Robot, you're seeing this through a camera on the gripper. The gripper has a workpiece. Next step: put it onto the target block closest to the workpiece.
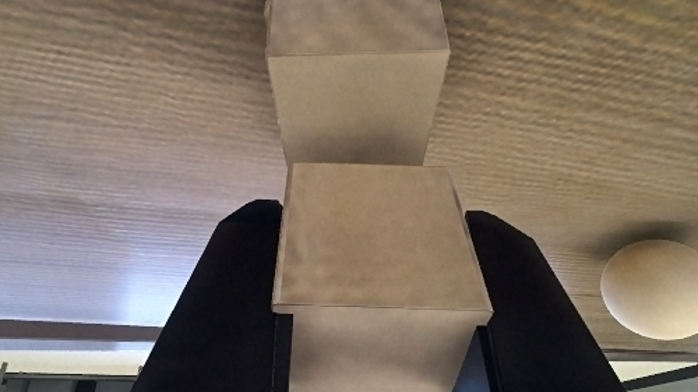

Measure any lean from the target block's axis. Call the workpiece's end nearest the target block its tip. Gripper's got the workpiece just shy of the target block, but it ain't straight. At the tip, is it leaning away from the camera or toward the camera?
Away
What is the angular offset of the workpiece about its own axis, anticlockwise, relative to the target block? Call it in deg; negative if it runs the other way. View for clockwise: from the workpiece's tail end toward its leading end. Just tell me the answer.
-3
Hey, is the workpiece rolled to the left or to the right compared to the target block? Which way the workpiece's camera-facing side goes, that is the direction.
Right
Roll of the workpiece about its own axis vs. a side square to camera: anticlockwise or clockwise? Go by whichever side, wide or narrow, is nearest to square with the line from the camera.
Clockwise
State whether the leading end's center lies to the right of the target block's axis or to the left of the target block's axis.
Right
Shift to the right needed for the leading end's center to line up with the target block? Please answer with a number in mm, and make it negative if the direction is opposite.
-1.5
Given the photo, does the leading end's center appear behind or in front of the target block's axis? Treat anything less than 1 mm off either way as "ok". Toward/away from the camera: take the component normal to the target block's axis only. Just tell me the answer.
Behind
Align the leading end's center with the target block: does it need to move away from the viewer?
No
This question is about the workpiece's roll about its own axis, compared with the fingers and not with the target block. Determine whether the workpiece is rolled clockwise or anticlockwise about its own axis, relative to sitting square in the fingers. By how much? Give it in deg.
Anticlockwise, 1 degree
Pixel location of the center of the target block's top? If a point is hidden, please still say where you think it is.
[355, 162]
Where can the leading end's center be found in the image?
[365, 218]
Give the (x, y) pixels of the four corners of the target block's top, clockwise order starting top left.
[263, 54], [452, 50], [408, 225], [297, 228]
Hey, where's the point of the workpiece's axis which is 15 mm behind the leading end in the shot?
[367, 279]
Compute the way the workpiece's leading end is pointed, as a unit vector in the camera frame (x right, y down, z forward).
[0.00, -0.69, 0.73]
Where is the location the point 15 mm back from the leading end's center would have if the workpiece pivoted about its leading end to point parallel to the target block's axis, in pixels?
[368, 289]
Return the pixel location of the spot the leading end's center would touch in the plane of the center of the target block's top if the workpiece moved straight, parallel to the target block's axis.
[362, 168]
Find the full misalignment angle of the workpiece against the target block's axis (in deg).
15 degrees
